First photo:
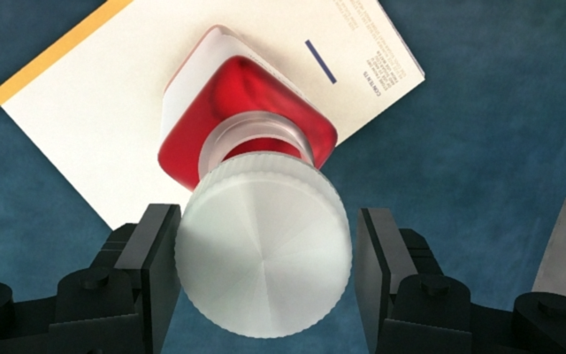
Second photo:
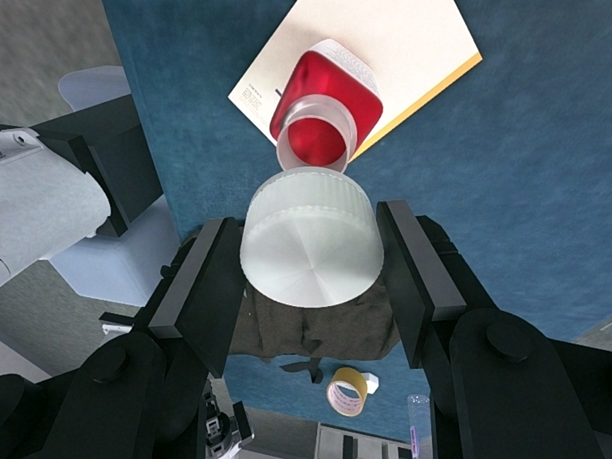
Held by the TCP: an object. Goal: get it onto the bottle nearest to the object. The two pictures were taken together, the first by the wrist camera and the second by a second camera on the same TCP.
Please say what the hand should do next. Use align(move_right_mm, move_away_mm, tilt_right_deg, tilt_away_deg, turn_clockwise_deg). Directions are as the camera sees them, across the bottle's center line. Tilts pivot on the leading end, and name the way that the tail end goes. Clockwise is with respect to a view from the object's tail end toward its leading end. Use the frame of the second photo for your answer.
align(-7.1, -1.9, -9, 2, 0)
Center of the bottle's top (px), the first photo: (264, 186)
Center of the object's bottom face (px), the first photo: (266, 230)
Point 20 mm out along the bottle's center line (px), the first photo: (273, 208)
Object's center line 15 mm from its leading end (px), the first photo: (264, 254)
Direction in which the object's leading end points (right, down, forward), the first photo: [0.01, -0.28, 0.96]
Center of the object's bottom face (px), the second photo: (310, 223)
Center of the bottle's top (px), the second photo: (312, 154)
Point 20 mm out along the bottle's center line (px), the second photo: (304, 174)
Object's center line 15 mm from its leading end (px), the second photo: (311, 255)
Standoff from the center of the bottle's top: 47 mm
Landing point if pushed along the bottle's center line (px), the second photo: (325, 162)
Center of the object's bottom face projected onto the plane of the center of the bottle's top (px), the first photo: (246, 173)

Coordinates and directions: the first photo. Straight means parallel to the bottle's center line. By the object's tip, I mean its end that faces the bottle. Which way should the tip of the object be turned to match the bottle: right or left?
Left
